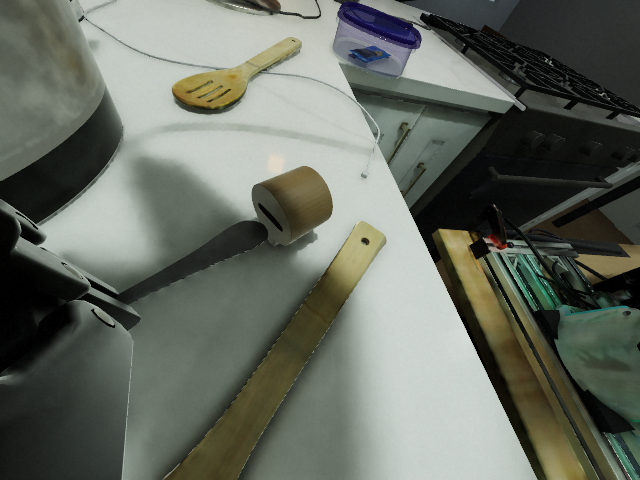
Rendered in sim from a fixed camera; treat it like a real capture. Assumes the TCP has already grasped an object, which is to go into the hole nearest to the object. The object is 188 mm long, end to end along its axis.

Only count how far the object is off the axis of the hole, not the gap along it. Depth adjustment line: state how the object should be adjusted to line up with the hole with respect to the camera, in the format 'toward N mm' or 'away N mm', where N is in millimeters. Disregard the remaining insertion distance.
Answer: toward 6 mm
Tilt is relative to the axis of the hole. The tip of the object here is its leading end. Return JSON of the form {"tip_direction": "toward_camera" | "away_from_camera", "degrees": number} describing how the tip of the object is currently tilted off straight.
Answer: {"tip_direction": "away_from_camera", "degrees": 19}
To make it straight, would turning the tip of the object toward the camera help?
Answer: Yes
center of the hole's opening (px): (270, 216)
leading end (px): (263, 225)
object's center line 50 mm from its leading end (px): (193, 263)
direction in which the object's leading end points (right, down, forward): [0.50, -0.44, 0.75]
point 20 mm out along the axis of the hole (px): (243, 230)
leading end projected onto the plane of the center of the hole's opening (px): (269, 222)
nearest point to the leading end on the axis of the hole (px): (263, 219)
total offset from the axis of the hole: 7 mm
